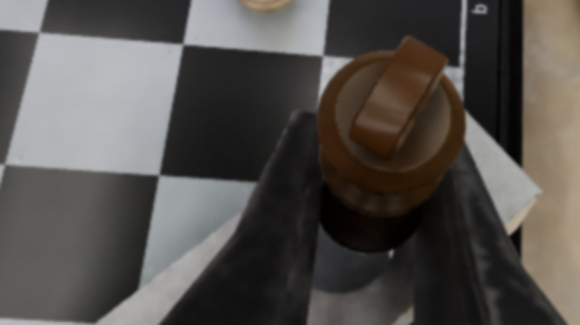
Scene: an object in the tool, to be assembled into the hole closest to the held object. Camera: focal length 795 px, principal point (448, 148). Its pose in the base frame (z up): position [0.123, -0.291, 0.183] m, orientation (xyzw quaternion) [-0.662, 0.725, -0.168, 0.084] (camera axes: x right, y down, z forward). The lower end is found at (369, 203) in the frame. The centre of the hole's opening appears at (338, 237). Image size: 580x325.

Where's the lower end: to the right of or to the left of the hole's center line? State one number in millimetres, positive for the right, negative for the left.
5

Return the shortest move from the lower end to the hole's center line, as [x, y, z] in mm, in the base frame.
[-2.7, 5.5, 0.0]

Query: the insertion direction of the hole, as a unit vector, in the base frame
[0.00, 0.00, -1.00]

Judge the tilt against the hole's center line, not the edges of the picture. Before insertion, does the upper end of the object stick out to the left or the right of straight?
right

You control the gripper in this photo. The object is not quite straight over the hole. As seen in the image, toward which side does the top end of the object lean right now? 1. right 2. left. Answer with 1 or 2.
1

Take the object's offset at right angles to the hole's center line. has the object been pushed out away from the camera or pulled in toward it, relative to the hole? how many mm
pushed out away from the camera, 3 mm

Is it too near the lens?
No

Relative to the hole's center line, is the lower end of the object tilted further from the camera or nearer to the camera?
Further

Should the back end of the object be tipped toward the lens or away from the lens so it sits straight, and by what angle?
Away from the lens, 5°

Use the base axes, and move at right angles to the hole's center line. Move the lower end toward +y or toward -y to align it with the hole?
+y

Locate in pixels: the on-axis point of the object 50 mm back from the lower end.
(397, 101)

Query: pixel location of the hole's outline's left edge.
(281, 240)

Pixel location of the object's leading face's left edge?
(315, 204)

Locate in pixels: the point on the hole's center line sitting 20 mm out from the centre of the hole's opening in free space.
(335, 205)

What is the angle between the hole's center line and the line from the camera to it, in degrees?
15°

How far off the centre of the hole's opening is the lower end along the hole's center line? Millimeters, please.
Can't tell exactly when looking along the axis: probably 3 to 19 mm. A look from the side would settle it.

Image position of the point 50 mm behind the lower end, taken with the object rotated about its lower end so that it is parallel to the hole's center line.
(373, 67)

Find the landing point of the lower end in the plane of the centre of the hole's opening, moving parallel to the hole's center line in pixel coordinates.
(368, 220)

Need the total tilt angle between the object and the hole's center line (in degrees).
5°
